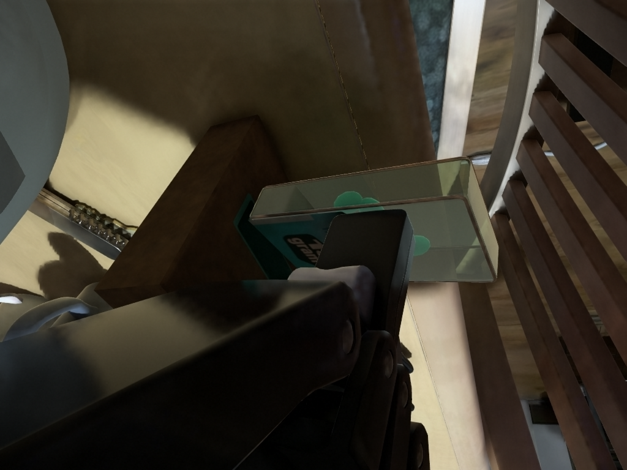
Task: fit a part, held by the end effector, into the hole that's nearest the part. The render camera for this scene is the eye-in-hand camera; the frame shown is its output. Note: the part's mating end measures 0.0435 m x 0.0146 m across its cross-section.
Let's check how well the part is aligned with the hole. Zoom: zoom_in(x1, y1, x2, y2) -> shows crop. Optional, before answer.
zoom_in(140, 70, 500, 430)
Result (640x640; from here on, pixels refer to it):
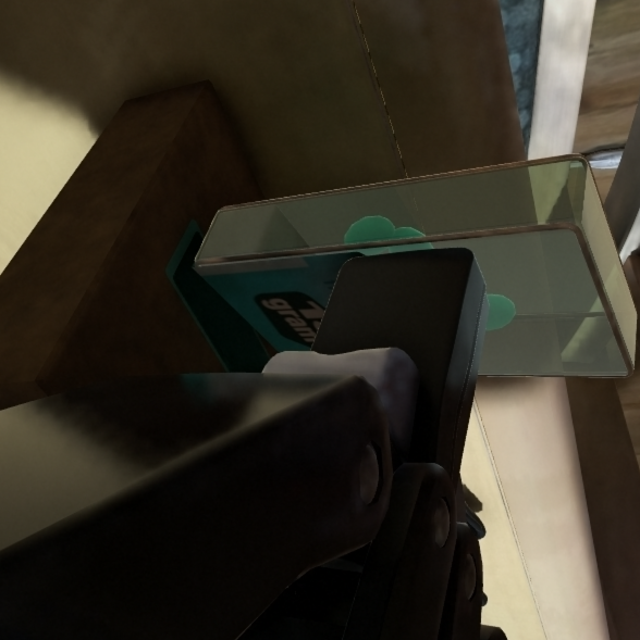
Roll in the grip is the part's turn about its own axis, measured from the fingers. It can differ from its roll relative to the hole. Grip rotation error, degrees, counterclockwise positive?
+10°
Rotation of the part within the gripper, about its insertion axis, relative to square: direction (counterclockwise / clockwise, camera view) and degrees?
counterclockwise, 10°
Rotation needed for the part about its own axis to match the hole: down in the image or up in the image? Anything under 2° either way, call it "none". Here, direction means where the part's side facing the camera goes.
Up
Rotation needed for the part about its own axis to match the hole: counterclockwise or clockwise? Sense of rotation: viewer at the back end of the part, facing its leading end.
Clockwise
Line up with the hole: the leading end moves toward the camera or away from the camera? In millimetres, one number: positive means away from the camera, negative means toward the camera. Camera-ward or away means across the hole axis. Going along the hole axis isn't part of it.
-0.7
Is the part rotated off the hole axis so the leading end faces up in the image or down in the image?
Up
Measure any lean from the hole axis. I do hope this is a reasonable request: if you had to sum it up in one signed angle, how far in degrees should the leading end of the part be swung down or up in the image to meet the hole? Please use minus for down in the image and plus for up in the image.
-3°
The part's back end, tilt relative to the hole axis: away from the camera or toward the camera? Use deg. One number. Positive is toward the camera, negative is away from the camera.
12
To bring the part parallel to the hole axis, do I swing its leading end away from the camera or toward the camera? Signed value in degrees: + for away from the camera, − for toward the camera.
-12
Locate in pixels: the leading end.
(262, 296)
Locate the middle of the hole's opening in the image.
(229, 329)
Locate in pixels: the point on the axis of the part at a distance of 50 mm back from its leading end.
(495, 279)
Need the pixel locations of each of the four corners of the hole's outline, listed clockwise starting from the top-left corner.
(195, 226), (274, 368), (259, 420), (172, 278)
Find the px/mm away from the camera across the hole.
2.2
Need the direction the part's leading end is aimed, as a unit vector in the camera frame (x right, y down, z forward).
[-0.83, 0.06, 0.55]
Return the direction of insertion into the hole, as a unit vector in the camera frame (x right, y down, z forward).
[-0.93, 0.11, 0.36]
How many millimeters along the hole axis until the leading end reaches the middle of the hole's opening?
8.0 mm
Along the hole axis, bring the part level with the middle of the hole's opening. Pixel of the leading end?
(228, 301)
